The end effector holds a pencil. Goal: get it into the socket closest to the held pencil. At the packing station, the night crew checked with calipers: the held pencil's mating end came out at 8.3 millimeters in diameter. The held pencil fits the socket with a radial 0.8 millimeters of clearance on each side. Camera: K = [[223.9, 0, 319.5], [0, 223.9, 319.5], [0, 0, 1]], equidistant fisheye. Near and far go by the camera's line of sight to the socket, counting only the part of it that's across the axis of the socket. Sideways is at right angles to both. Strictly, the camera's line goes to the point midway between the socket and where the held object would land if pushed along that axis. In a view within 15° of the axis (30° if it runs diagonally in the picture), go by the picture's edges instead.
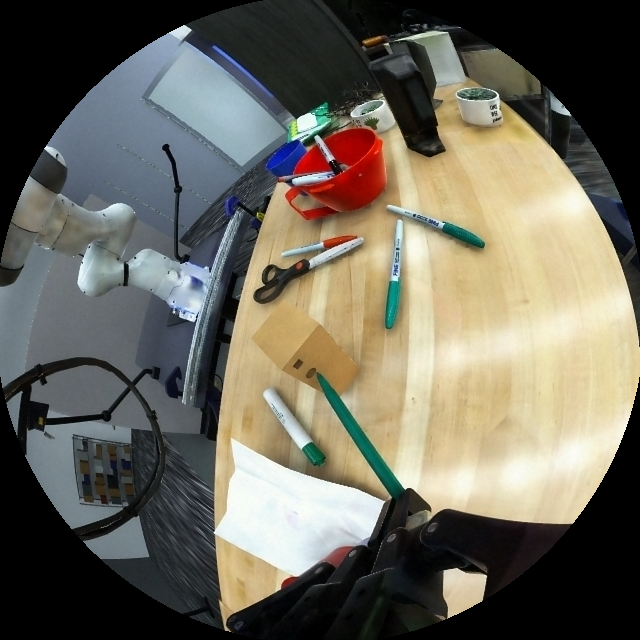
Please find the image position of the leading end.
(316, 371)
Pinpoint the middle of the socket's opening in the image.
(311, 373)
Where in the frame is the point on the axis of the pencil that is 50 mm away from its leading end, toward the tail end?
(349, 422)
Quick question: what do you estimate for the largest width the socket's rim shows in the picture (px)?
13 px
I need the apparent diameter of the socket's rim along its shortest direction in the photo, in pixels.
7 px
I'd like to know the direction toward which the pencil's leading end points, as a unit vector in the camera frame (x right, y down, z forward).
[-0.43, -0.51, 0.74]
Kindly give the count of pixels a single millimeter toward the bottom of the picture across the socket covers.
1.3
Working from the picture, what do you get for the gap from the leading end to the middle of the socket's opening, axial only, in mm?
2.8 mm
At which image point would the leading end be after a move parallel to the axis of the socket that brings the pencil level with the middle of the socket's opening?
(314, 370)
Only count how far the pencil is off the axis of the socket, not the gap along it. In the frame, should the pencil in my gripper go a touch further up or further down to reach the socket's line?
down
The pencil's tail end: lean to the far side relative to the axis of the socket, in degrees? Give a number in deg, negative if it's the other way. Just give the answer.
-6.9
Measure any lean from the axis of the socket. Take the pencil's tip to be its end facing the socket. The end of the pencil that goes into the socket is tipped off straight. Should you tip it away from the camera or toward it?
toward
